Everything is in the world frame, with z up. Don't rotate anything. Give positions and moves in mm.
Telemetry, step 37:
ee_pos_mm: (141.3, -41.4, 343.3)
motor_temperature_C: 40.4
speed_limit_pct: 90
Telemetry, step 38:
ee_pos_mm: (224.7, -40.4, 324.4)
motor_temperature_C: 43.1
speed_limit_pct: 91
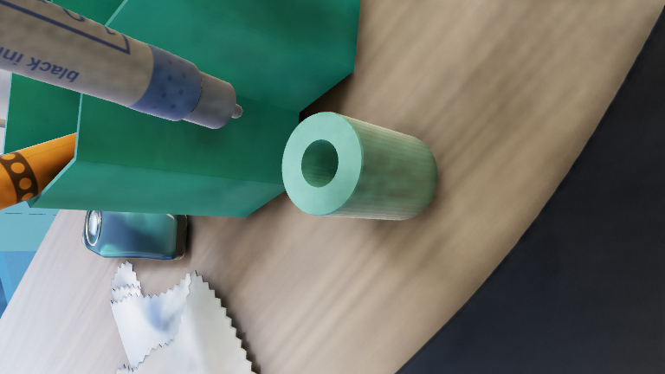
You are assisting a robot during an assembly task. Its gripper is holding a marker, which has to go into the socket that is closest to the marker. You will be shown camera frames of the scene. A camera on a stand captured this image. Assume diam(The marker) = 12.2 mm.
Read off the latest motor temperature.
43.1 C

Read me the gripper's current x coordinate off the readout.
224.7

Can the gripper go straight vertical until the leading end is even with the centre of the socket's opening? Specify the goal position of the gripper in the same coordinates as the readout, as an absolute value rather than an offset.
(224.7, -40.4, 290.3)

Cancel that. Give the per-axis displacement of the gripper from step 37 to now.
(83.4, 1.0, -18.9)

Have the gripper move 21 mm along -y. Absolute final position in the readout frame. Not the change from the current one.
(224.7, -61.4, 324.4)
